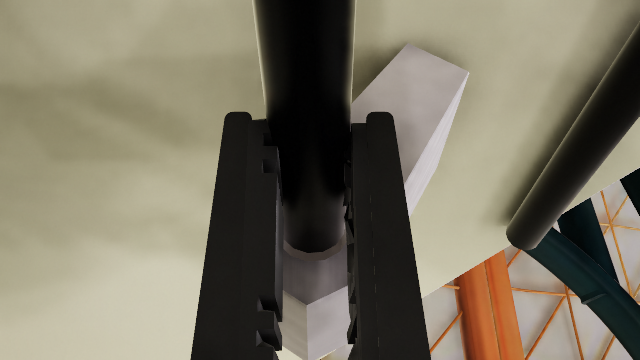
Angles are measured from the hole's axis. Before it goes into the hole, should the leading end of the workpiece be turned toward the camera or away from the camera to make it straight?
away
